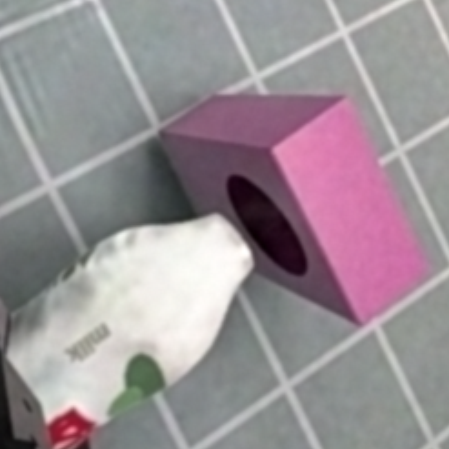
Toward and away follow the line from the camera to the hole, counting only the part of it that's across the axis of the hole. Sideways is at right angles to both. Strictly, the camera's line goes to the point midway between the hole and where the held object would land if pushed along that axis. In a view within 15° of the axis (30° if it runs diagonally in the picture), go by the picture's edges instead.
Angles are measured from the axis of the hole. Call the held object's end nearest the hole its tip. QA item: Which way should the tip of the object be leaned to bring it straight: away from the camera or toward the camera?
The tip should be leaned 3.7° away from the camera.
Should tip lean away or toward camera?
away
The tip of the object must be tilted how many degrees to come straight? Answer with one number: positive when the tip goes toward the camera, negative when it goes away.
-3.7°
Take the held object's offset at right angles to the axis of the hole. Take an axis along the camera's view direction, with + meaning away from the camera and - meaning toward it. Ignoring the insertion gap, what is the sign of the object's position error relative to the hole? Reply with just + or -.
+
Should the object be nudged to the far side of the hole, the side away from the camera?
No
